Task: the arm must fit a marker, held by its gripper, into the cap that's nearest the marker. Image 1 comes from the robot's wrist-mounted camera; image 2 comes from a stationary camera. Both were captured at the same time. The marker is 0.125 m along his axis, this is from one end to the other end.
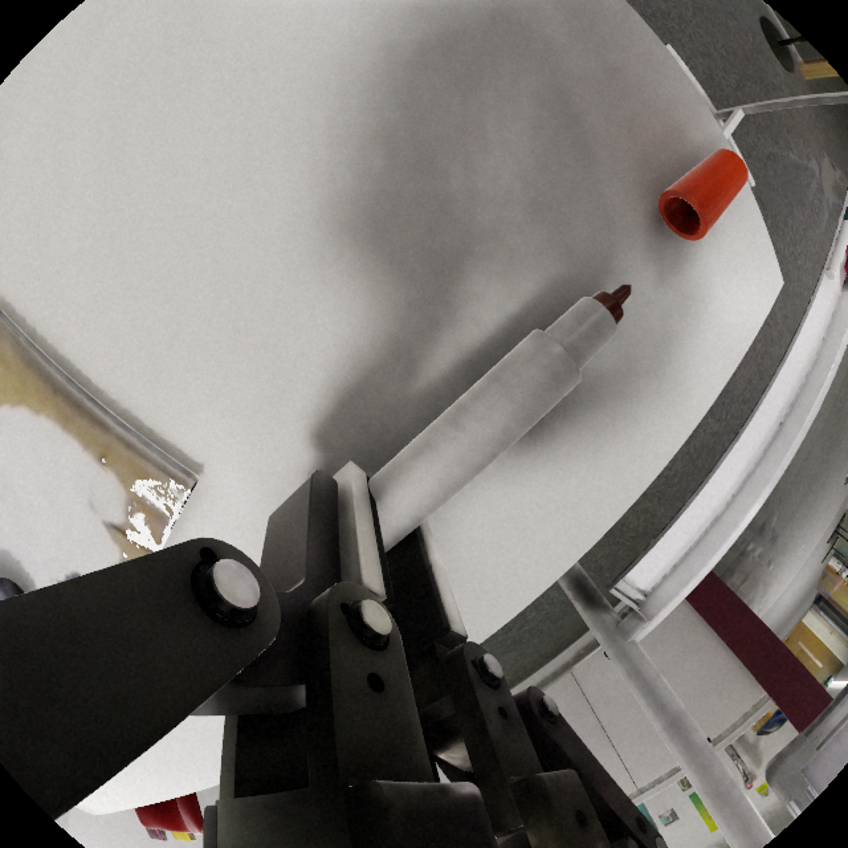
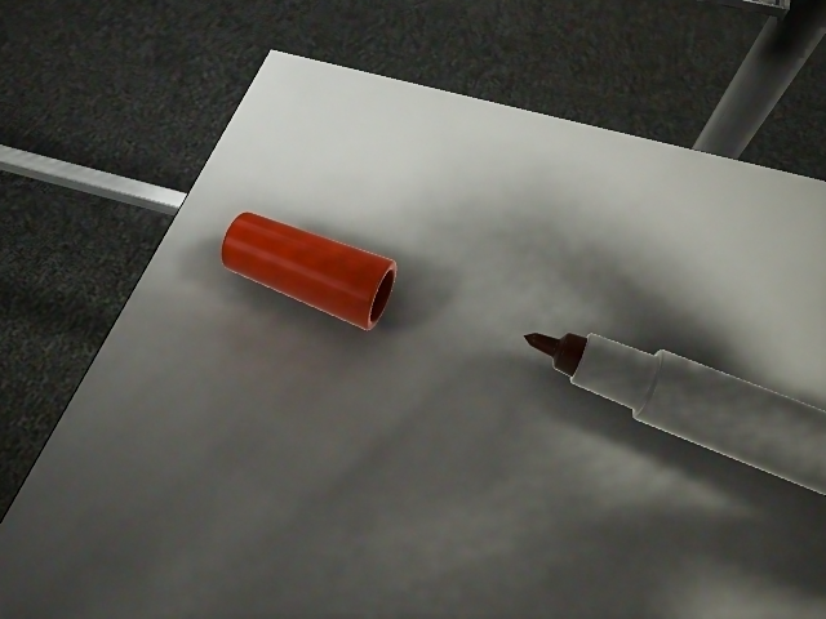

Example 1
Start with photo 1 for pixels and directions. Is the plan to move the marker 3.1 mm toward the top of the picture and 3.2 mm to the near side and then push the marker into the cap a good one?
Not yet. That move goes the wrong way. Move the marker 3.1 mm toward the top of the picture and 3.2 mm to the far side. Then guide it straight in.
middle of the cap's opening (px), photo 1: [681, 216]
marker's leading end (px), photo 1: [631, 284]
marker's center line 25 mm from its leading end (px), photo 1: [561, 351]
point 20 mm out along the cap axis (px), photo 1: [643, 253]
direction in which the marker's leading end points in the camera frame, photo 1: [0.73, -0.67, -0.12]
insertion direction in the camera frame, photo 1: [0.73, -0.67, -0.12]
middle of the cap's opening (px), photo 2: [382, 296]
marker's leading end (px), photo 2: [523, 335]
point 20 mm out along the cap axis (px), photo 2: [467, 329]
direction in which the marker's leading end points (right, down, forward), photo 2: [-0.92, -0.36, 0.16]
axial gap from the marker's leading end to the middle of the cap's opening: 31.4 mm
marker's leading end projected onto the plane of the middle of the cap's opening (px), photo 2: [384, 282]
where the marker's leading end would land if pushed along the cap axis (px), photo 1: [694, 219]
